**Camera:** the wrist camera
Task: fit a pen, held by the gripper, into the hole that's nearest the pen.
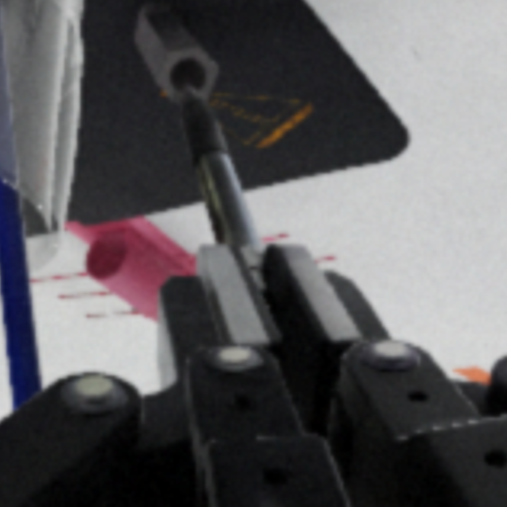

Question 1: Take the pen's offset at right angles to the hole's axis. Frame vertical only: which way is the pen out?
Toward the bottom

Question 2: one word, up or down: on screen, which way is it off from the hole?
down

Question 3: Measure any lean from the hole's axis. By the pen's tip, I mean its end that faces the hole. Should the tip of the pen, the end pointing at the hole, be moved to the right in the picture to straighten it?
No

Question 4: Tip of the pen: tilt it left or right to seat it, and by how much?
Left by 4°
